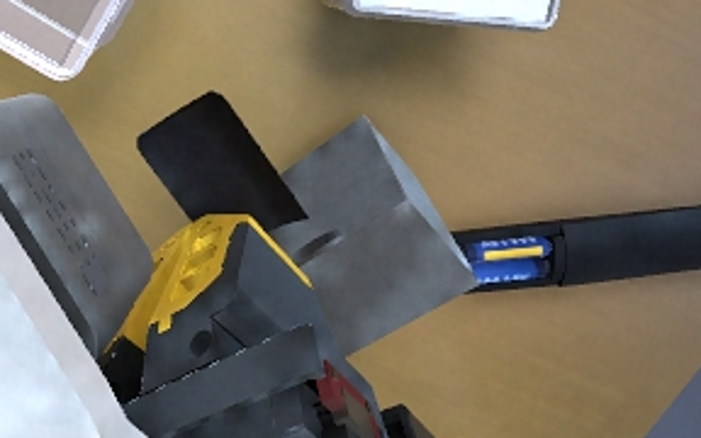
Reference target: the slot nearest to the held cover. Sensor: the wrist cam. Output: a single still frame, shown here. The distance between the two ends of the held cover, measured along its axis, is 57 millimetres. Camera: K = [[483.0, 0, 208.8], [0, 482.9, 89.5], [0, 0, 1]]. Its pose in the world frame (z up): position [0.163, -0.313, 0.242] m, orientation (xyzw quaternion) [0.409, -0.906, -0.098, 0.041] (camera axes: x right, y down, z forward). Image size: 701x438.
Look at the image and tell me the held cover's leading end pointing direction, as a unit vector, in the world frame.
[-0.99, 0.12, -0.01]
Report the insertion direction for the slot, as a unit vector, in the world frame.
[-1.00, 0.00, 0.00]
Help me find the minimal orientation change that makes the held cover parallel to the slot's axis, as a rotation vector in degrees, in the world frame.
[0, 1, 7]
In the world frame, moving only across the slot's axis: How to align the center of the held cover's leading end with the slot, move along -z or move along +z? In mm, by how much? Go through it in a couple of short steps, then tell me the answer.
Move right ≈ 8.6 mm, along [0.00, -0.97, -0.24]
Move to the far side ≈ -0.4 mm, along [0.00, 0.24, -0.97]
z: 8.6 × -0.24 + -0.4 × -0.97 = -1.7 mm
Answer: 1.7 mm -z
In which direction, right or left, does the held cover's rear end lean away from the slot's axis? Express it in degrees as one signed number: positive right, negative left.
+6
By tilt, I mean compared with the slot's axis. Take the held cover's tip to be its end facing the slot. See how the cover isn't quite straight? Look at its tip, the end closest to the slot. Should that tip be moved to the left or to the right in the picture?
Right
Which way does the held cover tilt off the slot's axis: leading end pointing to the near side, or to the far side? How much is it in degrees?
2° to the far side
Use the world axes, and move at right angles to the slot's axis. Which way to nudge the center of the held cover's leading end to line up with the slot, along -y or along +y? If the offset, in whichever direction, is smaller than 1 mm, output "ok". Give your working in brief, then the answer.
Move right ≈ 8.6 mm, along [0.00, -0.97, -0.24]
Move to the far side ≈ -0.4 mm, along [0.00, 0.24, -0.97]
y: 8.6 × -0.97 + -0.4 × 0.24 = -8.4 mm
Answer: -y
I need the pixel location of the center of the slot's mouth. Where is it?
[308, 248]
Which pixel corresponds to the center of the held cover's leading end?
[265, 236]
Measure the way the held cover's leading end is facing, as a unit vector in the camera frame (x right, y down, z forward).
[0.57, 0.80, 0.18]
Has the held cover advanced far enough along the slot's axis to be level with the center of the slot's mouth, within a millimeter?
No
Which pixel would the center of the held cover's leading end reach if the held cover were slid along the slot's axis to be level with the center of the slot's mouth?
[291, 265]
